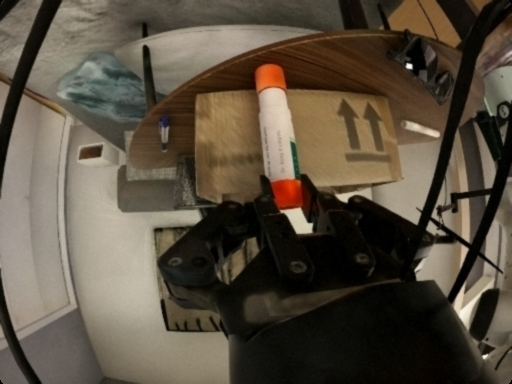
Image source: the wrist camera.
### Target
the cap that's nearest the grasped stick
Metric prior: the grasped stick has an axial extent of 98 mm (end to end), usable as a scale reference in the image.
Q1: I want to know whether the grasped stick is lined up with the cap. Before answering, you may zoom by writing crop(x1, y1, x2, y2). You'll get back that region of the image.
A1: crop(210, 50, 350, 190)
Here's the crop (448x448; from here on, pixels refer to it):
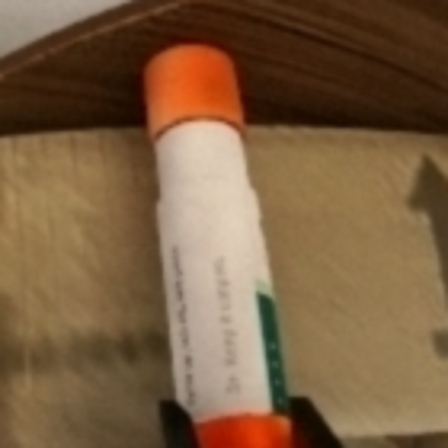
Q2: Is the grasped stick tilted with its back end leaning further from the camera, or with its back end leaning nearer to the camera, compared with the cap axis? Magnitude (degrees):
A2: 6 degrees nearer
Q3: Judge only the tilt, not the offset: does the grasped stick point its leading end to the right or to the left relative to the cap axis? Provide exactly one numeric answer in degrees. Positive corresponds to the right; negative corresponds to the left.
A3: -1
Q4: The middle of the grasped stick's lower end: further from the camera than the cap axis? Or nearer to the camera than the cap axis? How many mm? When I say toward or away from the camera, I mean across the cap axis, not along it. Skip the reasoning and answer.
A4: 0 mm
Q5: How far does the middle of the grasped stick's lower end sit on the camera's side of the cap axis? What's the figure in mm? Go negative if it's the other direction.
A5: 0
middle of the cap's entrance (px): (198, 140)
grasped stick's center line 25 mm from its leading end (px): (209, 222)
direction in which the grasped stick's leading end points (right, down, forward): [-0.09, -0.98, 0.18]
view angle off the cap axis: 60 degrees
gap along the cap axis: 2 mm
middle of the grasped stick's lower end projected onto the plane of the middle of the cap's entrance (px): (197, 140)
